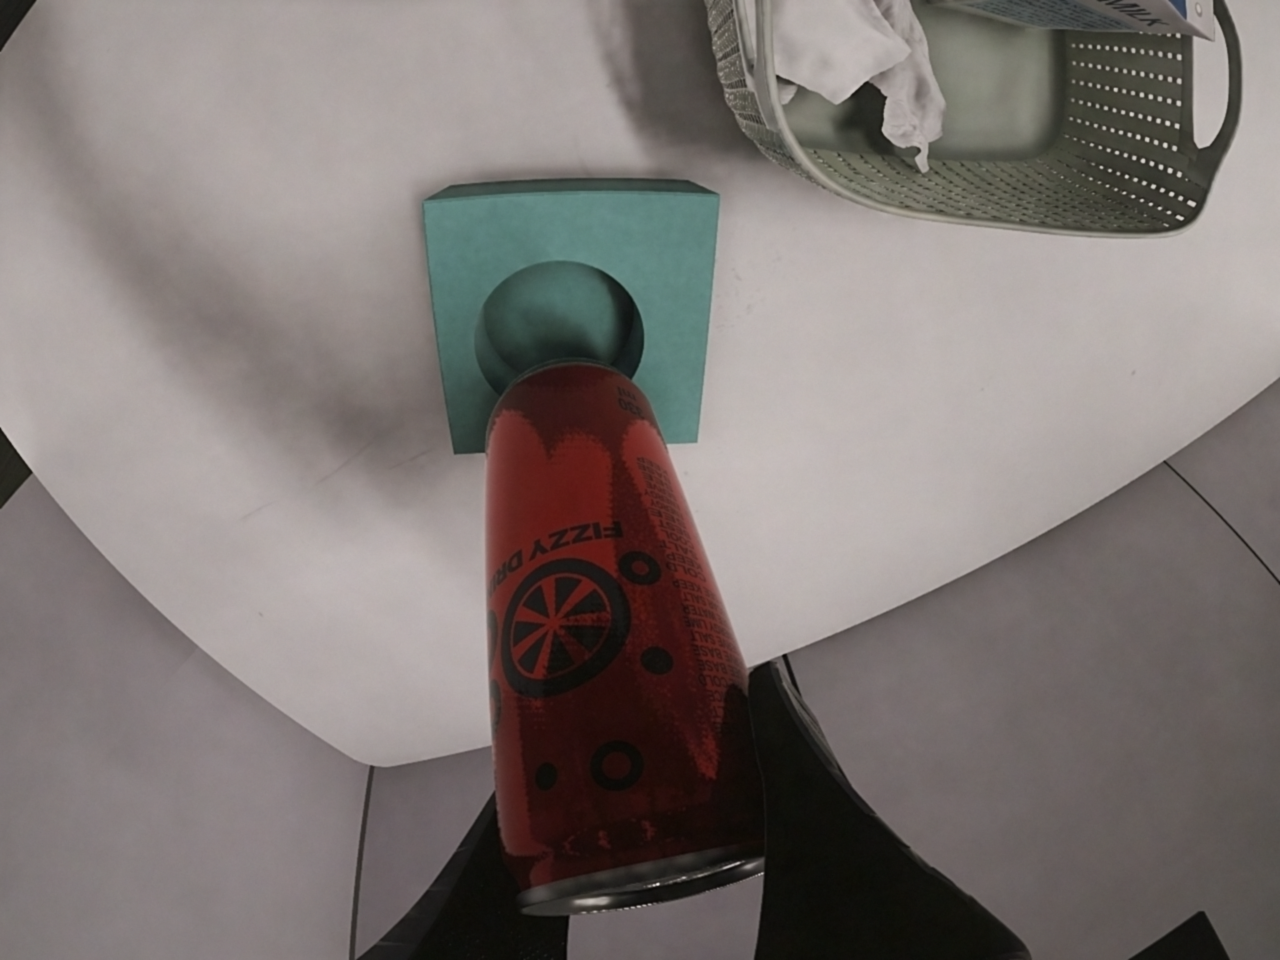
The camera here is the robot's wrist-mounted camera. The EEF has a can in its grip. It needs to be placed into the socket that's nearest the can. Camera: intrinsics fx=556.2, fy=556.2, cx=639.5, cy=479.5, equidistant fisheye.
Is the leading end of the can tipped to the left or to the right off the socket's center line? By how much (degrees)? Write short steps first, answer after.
Leading end at (569, 423)
50 mm back along its center line: (587, 528)
If it were straight, that would be at (574, 516)
The difference has a component of 12.7 px to the right
At about 3.64 px/mm, that's 12.7 / 3.64 = 3.5 mm
Its tail end leans asin(3.5 / 50) = 4° that way, so its leading end points to the left
So: left, 4 deg

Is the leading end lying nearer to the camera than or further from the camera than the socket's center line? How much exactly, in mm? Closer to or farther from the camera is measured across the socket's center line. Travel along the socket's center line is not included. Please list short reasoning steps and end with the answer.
Leading end at (569, 423), socket at (559, 343)
Gap along the axis ≈ 10.5 mm
Pushed straight in, it lands at (568, 409)
Its miss has a component of 66.1 px further from the camera
Scale that way ≈ 2.58 px/mm
Offset = 66.1 / 2.58 = 25.6 mm
So: further, 25.6 mm

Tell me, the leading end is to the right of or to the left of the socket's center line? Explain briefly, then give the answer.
Leading end at (569, 423), socket at (559, 343)
Gap along the axis ≈ 10.5 mm
Pushed straight in, it lands at (568, 409)
Its miss has a component of 7.5 px to the right
Scale that way ≈ 2.86 px/mm
Offset = 7.5 / 2.86 = 2.6 mm
So: right

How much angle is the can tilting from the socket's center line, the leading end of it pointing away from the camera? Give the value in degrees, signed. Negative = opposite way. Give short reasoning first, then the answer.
Leading end at (569, 423)
50 mm back along its center line: (587, 528)
If it were straight, that would be at (574, 516)
The difference has a component of 13.1 px further from the camera
At about 2.78 px/mm, that's 13.1 / 2.78 = 4.7 mm
Its tail end leans asin(4.7 / 50) = 5° that way, so its leading end points nearer to the camera
So: -5
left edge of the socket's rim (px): (474, 347)
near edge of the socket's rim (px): (557, 260)
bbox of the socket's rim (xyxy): [474, 260, 644, 417]
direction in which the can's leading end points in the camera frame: [-0.20, -0.65, 0.73]
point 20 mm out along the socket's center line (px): (559, 367)
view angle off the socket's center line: 22 deg
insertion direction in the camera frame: [-0.13, -0.59, 0.80]
